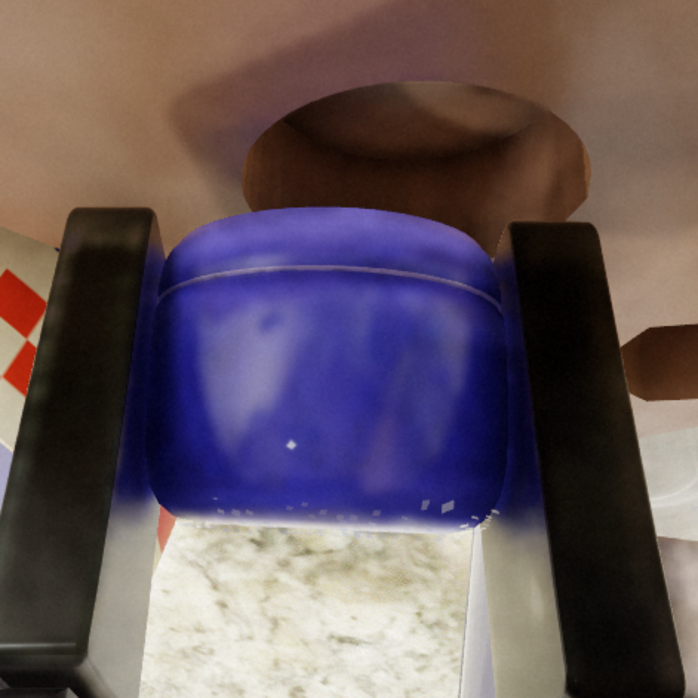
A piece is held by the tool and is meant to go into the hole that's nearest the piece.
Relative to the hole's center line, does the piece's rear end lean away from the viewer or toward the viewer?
Away
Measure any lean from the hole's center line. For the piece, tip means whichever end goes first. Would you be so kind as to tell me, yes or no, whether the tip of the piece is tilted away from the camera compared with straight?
No
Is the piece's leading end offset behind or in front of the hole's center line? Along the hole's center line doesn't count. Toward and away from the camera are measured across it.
In front
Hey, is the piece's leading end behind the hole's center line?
No
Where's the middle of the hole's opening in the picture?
(411, 191)
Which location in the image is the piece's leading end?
(328, 260)
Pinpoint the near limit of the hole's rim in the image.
(423, 80)
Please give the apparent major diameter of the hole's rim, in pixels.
350 px
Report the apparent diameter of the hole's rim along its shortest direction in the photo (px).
187 px
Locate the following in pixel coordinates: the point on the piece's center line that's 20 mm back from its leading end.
(321, 488)
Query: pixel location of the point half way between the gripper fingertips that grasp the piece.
(326, 276)
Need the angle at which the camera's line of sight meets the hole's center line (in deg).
57.9°
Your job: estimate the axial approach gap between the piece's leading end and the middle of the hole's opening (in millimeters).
8 mm
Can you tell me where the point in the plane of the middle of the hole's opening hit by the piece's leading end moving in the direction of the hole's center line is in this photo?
(332, 180)
